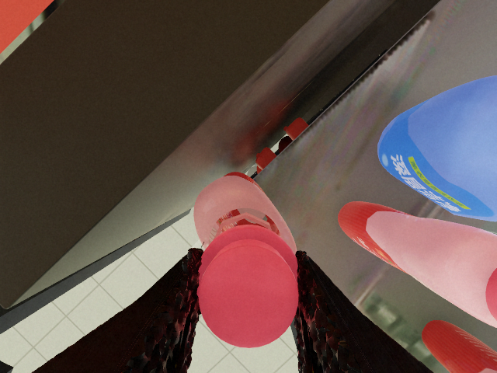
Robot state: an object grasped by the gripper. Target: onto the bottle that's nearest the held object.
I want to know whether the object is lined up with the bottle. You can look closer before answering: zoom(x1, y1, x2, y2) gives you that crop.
zoom(160, 183, 350, 373)
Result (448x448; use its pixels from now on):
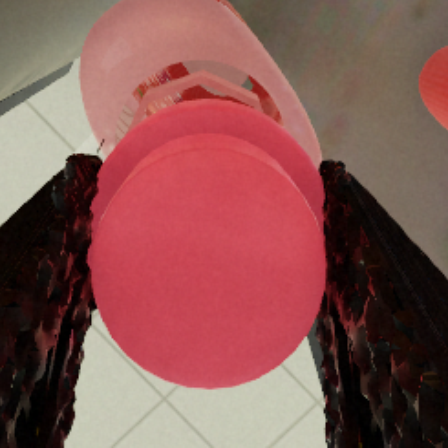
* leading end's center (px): (208, 214)
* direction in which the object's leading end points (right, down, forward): [0.00, 0.09, 1.00]
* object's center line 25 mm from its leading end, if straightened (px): (208, 290)
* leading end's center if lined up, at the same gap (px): (197, 187)
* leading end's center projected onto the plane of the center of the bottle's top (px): (208, 178)

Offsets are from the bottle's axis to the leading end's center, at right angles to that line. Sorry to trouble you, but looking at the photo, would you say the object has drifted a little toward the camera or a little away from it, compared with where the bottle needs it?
away

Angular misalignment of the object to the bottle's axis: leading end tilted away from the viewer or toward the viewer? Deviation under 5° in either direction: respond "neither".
away

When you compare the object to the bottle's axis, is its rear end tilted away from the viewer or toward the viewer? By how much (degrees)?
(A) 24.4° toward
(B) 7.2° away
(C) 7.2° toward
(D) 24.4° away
C
